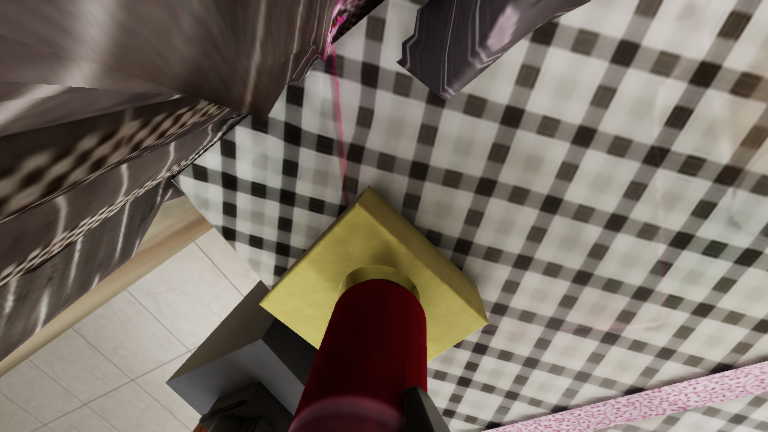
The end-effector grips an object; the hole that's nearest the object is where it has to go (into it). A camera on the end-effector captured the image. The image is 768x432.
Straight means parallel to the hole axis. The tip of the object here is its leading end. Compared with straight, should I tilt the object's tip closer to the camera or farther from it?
Closer to the camera.
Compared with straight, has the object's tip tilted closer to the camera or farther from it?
Farther from the camera.
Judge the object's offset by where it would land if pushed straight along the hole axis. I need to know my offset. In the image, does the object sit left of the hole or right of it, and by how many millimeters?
Right of it, 2.5 mm
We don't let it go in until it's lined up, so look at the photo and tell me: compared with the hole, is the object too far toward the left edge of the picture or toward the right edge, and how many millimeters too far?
Toward the right edge, 2.5 mm
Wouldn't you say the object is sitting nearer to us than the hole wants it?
Yes
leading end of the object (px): (380, 314)
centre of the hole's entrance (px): (378, 301)
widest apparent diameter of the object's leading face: 80 px
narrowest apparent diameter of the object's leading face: 71 px
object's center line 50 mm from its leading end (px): (367, 389)
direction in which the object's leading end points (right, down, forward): [0.09, -0.22, 0.97]
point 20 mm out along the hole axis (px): (373, 325)
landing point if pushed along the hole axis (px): (383, 298)
